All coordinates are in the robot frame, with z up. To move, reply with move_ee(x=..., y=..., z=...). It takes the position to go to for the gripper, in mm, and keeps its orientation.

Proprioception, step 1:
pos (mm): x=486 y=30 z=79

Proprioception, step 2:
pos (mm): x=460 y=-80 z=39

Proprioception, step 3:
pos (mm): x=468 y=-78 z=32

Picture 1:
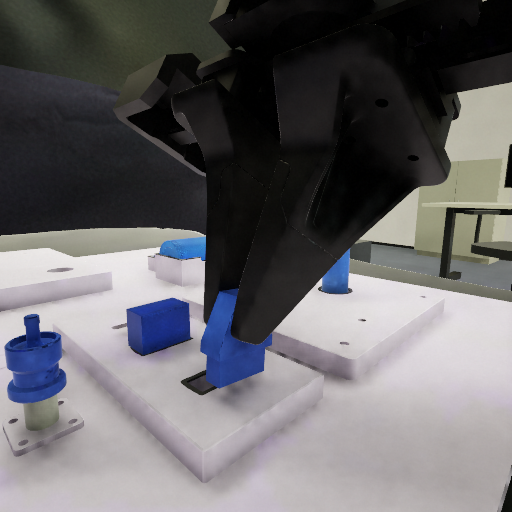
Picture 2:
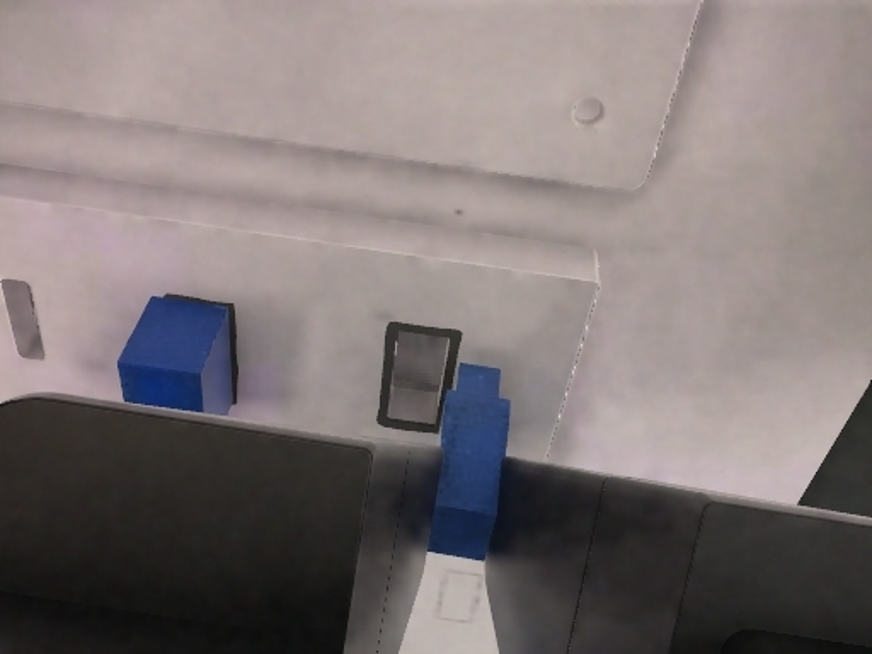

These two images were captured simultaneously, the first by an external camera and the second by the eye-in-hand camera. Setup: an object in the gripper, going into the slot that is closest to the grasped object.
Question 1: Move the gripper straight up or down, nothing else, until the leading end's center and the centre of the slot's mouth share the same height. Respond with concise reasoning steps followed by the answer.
Now at x=468 y=-78 z=32
Move by x=0 y=0 z=-4
x: 468 + 0 = 468
y: -78 + 0 = -78
z: 32 - 4 = 28
=> move_ee(x=468, y=-78, z=28)
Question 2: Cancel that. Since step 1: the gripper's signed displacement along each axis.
x=-18 y=-108 z=-47
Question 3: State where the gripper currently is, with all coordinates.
x=468 y=-78 z=32
